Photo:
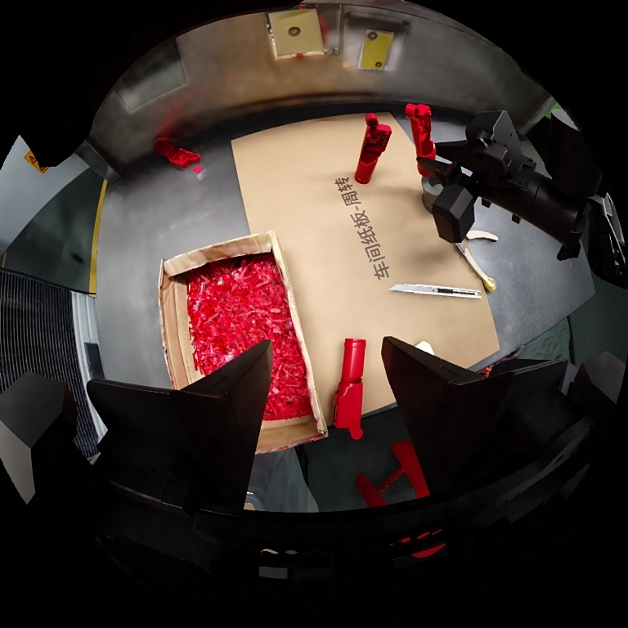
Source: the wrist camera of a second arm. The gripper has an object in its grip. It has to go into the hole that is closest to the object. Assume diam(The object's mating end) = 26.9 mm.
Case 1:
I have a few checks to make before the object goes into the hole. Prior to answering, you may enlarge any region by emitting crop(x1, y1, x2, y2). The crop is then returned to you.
crop(400, 100, 500, 200)
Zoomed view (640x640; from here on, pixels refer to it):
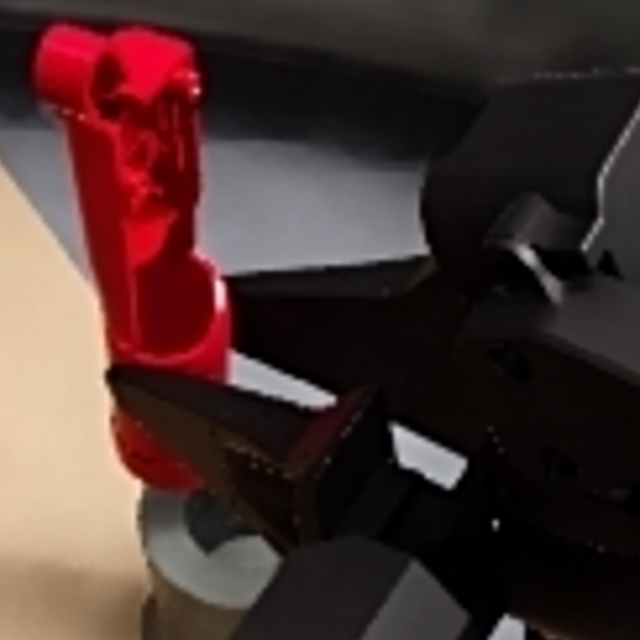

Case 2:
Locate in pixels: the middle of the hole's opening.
(246, 515)

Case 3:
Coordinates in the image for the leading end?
(171, 448)

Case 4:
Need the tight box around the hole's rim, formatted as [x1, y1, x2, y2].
[183, 466, 309, 567]

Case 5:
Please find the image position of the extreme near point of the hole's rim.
(256, 567)

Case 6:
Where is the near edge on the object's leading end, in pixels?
(180, 493)

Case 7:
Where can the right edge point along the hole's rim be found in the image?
(308, 510)

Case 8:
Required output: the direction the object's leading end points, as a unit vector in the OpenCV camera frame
[0.41, 0.08, 0.91]

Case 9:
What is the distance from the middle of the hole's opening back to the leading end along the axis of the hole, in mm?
10.9

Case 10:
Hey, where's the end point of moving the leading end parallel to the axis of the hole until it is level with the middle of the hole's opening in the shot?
(178, 476)

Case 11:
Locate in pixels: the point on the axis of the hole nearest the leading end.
(241, 487)

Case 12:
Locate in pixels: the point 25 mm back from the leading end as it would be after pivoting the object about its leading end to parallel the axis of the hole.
(154, 379)

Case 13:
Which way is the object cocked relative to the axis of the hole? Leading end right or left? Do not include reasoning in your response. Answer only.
Left

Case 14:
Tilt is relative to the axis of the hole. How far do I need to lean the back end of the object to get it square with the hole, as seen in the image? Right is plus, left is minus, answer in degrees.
-7°

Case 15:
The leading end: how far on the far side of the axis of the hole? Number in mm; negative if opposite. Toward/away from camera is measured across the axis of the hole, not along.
13.4

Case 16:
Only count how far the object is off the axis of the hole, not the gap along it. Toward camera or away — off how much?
13.4 mm away from the camera.

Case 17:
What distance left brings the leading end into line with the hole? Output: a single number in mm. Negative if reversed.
-14.0

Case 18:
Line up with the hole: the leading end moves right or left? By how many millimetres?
14.0 mm right
